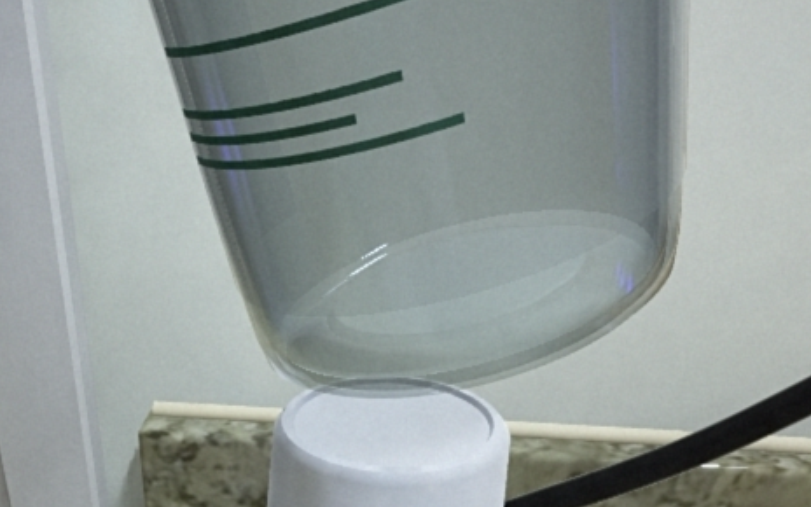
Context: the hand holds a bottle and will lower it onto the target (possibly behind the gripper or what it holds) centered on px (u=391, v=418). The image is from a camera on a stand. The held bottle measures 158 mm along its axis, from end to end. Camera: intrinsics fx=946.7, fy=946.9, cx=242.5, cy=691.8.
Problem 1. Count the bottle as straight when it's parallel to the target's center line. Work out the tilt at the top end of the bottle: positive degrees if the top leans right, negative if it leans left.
-15.4°
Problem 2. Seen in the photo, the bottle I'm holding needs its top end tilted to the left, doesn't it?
No
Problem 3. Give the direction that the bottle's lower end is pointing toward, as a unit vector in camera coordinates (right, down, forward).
[0.29, 0.72, 0.64]
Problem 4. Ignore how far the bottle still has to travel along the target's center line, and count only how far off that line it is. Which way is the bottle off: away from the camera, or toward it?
away
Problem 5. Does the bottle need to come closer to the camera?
Yes.
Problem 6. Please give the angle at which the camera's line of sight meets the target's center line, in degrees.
65.0
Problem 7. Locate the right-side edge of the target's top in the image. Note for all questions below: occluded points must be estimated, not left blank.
(509, 426)
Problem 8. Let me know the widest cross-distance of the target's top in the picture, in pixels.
231
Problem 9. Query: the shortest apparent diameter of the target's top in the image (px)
101
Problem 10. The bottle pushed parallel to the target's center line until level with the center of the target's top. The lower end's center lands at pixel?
(444, 403)
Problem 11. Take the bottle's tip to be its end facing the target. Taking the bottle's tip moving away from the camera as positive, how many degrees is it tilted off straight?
3.2°
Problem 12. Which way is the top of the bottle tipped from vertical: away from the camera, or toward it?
toward
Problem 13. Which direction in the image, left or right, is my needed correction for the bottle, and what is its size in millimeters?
Left, 7.5 mm
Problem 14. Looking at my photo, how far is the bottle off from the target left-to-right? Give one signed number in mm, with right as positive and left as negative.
+7.5 mm
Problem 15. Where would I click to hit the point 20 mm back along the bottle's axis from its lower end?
(434, 147)
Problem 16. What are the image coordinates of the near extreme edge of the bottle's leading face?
(455, 397)
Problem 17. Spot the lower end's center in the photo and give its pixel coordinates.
(457, 304)
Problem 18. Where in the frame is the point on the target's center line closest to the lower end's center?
(400, 317)
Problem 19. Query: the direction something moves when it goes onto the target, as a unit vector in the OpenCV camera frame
[0.02, 0.75, 0.66]
